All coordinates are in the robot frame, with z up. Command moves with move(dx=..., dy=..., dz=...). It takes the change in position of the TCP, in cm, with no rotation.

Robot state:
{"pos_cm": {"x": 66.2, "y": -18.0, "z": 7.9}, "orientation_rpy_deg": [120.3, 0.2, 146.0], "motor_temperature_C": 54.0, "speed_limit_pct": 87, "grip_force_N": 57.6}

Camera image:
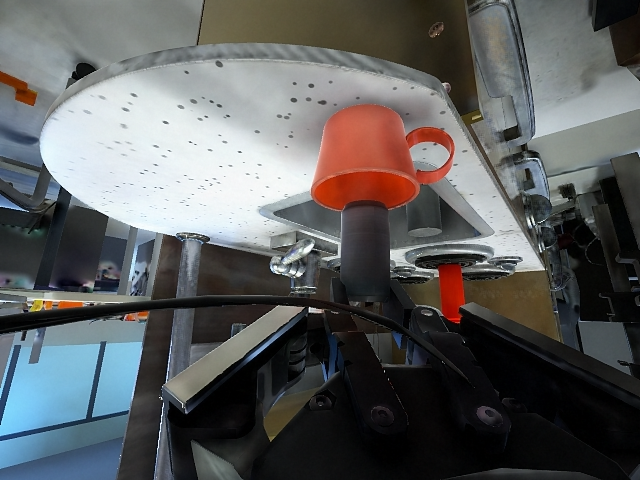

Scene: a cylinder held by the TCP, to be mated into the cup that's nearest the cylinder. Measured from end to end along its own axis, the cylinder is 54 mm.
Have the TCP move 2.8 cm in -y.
move(dx=0.0, dy=-2.8, dz=0.0)

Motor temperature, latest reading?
54.0 C
